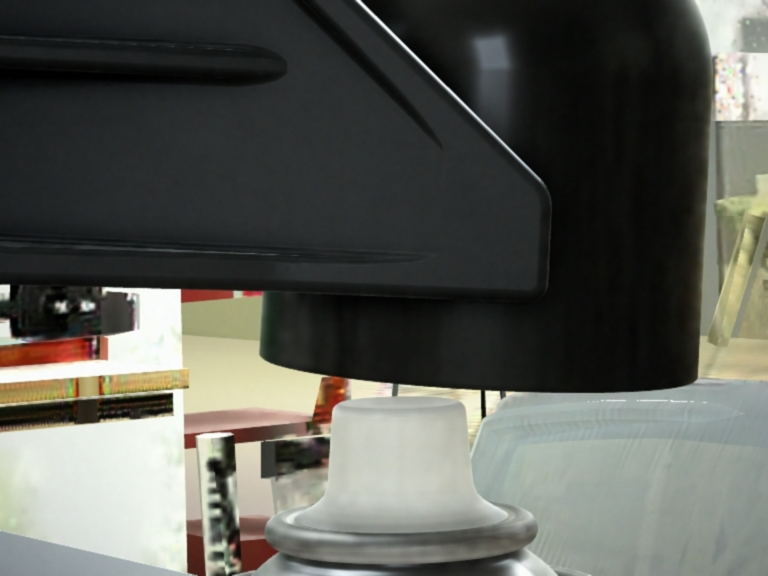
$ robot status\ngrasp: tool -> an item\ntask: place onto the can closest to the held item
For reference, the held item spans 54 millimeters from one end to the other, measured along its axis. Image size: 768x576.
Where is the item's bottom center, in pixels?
(477, 365)

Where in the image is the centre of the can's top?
(397, 401)

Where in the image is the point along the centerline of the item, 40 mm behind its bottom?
(495, 29)

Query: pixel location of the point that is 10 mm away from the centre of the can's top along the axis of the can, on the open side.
(396, 318)

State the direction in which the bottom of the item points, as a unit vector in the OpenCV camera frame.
[-0.05, 1.00, 0.07]

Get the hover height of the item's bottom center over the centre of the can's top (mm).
4.3 mm

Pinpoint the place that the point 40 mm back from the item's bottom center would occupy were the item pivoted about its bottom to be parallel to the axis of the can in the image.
(472, 29)

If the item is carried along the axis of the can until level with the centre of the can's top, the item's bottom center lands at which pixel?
(478, 402)

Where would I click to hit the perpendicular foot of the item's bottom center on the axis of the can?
(397, 365)

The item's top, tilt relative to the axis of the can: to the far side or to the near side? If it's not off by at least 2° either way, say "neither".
neither

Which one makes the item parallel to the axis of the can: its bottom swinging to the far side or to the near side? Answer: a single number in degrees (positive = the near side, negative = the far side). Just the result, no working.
1

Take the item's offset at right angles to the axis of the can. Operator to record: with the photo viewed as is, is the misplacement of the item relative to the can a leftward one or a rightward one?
Rightward

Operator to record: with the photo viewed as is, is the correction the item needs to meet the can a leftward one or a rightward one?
Leftward

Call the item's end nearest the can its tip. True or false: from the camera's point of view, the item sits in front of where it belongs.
True

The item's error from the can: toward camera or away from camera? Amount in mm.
Toward camera, 2.2 mm.

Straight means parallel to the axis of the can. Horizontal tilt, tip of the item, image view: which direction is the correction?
Right

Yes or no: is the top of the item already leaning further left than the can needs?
no
